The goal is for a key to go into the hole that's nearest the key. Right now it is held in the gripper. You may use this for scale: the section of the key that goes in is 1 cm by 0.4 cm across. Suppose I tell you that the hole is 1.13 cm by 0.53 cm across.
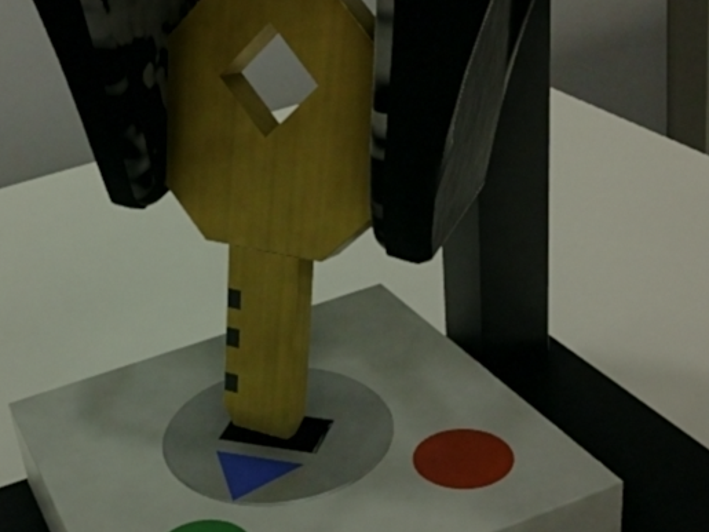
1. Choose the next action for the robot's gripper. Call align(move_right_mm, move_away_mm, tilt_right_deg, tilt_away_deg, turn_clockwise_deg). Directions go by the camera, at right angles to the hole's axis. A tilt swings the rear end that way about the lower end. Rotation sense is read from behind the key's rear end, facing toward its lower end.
align(1.6, 2.2, -9, -11, -9)
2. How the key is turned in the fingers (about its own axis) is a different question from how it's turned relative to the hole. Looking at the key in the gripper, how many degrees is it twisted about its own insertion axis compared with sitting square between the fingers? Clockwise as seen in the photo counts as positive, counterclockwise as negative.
5.7°
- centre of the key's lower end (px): [263, 430]
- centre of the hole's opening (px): [276, 429]
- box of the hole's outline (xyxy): [224, 410, 328, 450]
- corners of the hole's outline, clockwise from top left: [242, 410], [328, 422], [312, 450], [224, 437]
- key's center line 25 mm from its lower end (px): [271, 239]
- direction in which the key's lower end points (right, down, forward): [-0.02, 0.95, 0.32]
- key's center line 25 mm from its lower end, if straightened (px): [239, 256]
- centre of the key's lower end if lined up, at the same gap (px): [274, 418]
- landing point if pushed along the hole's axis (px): [264, 441]
